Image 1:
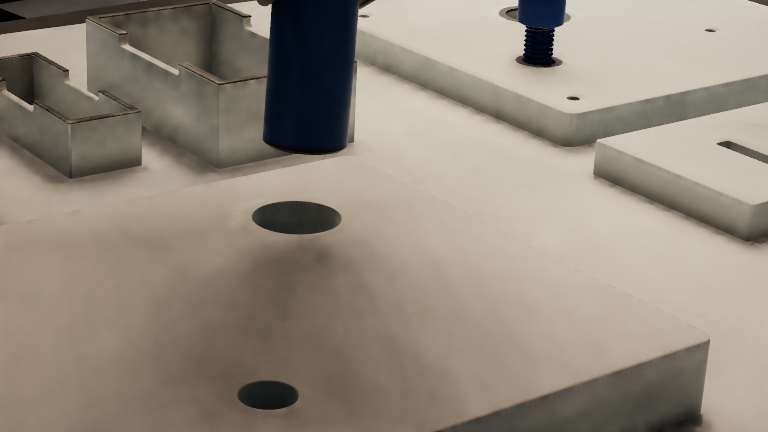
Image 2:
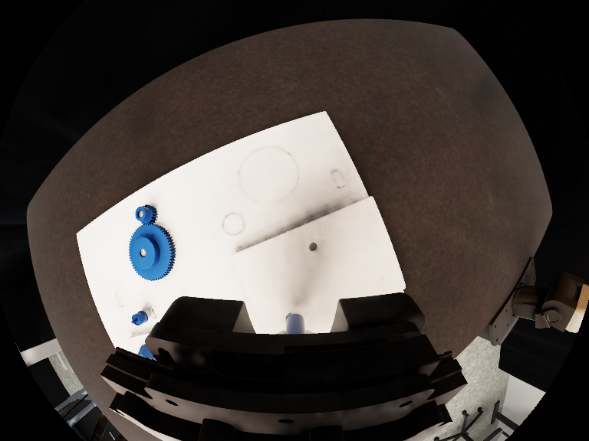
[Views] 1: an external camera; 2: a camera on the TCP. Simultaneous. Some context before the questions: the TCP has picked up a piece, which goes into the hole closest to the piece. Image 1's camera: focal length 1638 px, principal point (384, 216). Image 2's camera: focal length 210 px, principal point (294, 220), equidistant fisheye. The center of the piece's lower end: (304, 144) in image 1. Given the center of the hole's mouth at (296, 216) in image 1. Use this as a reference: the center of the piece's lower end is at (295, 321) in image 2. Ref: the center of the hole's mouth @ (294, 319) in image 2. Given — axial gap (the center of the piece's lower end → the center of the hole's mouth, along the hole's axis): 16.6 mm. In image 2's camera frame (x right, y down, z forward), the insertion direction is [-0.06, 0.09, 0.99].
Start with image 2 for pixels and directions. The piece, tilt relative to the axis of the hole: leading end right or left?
Right
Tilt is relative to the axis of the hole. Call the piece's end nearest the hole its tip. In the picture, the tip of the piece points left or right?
right
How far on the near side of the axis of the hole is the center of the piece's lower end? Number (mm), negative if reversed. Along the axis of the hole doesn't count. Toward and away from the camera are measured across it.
5.2
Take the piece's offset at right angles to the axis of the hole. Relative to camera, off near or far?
Near
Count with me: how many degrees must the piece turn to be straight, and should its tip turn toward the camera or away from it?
4 degrees, away from the camera.
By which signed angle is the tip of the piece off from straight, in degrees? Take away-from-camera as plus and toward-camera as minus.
-4°
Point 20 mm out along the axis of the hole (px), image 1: (299, 118)
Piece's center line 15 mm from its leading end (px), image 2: (295, 329)
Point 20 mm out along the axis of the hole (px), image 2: (295, 328)
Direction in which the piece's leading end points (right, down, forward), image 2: [0.00, 0.01, 1.00]
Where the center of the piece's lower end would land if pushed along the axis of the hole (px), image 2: (294, 314)
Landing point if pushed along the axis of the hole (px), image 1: (302, 226)
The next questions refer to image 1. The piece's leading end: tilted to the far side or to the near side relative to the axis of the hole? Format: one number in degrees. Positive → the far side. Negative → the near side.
-5
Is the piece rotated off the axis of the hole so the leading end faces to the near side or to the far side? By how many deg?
5° to the near side
